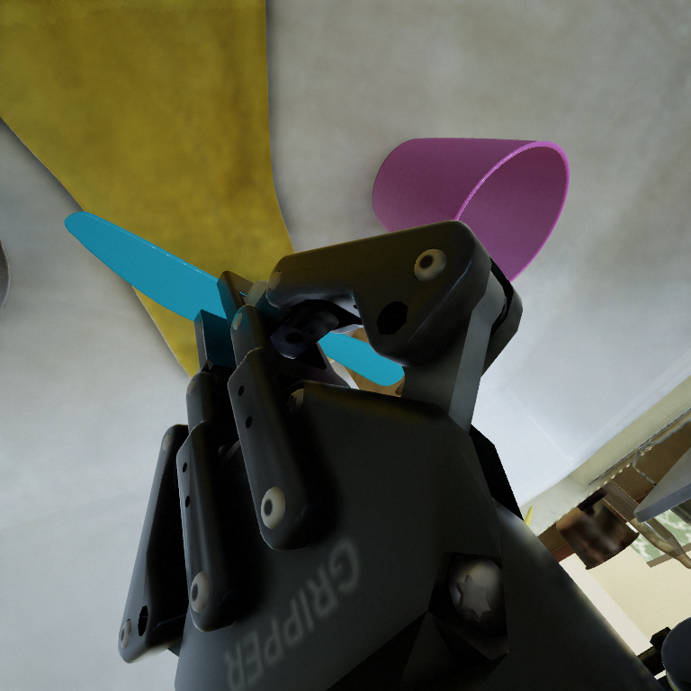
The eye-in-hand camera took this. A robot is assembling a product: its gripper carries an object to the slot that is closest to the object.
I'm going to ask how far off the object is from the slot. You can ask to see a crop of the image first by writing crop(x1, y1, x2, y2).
crop(290, 260, 480, 450)
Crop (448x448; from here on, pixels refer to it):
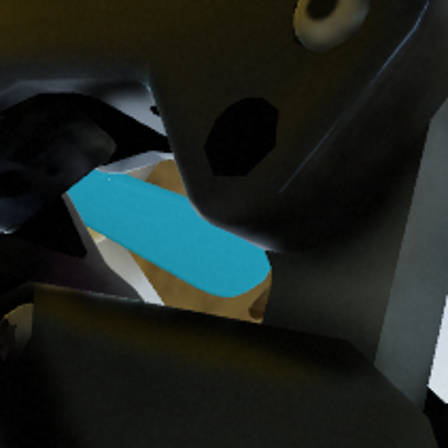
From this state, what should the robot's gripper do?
Tilt the object's back end 6° down in the image and 7° towards the camera, pivoting on its leading end. Move the object 3.2 mm down in the image and 5.4 mm away from the camera. Then push it straight in.
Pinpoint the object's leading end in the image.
x=260, y=274
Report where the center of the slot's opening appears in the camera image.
x=277, y=290
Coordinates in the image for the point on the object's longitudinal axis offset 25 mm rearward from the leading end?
x=201, y=247
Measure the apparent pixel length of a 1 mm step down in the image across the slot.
3.3
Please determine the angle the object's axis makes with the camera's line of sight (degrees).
42
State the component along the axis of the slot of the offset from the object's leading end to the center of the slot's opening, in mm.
18.6
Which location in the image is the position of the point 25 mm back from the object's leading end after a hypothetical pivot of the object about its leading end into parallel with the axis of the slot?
x=207, y=258
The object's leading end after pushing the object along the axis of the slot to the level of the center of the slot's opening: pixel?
x=295, y=284
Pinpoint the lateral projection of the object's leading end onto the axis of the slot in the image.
x=242, y=280
